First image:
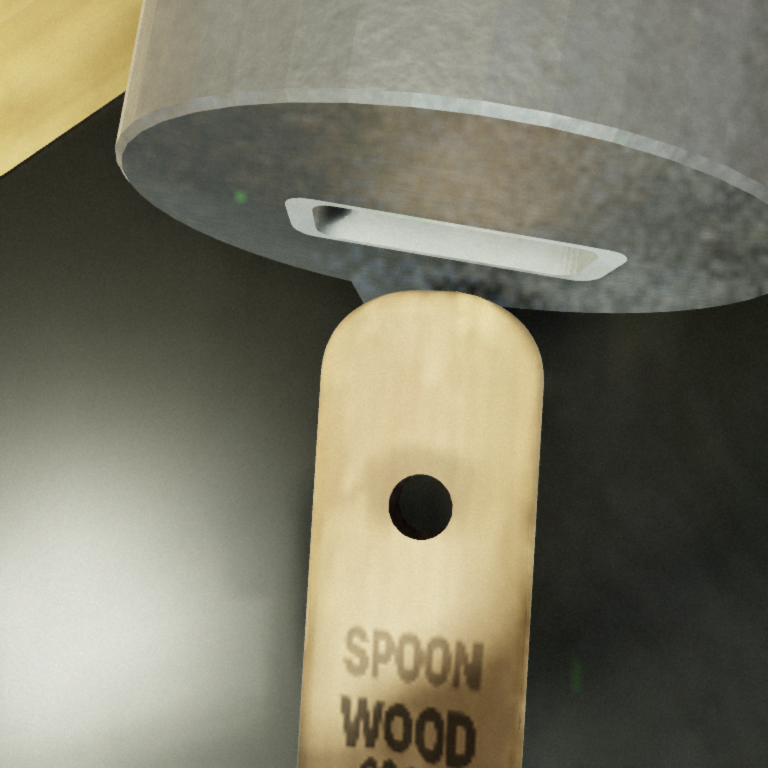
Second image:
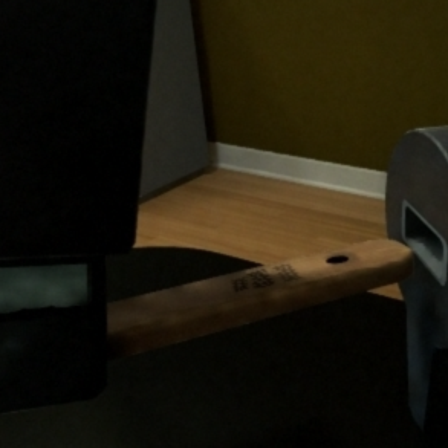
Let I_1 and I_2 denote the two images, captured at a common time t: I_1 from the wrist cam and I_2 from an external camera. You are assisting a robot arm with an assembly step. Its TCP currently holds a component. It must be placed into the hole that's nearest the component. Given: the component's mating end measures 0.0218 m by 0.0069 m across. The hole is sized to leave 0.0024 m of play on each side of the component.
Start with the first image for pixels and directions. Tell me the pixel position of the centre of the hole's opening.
(451,242)
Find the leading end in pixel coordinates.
(436,293)
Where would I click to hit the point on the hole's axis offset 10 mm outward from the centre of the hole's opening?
(434,345)
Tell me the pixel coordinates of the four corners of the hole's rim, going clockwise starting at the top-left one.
(310,202), (606,252), (571,277), (316,234)
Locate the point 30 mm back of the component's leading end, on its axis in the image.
(418,596)
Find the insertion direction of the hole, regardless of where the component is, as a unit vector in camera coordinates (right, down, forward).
[0.16, -0.98, 0.06]
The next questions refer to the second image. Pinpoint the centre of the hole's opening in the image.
(422,240)
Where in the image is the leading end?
(407,254)
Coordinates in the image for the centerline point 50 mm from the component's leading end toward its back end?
(230,296)
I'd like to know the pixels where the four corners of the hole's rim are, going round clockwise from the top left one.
(405,203), (444,242), (441,281), (404,237)
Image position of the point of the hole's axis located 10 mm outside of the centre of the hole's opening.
(389,245)
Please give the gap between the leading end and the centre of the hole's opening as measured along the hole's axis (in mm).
4.3 mm
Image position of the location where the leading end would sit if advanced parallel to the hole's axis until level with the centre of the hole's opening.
(421,252)
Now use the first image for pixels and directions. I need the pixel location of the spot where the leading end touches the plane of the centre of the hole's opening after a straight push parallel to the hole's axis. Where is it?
(443,251)
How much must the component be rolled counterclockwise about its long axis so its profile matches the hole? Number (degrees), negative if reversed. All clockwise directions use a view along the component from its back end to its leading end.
-12
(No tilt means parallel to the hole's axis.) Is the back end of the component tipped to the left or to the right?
right
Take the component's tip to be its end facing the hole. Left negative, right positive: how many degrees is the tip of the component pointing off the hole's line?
-6°
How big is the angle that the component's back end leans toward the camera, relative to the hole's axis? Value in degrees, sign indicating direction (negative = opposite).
-1
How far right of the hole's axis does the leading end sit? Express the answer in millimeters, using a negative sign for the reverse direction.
-0.6
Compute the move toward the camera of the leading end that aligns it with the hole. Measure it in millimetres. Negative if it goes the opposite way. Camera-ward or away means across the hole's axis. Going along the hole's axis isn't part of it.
+4.0
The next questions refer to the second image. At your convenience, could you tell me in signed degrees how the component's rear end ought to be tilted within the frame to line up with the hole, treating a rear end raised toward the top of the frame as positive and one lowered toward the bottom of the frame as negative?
+3°
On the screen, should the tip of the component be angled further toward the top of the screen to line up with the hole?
No
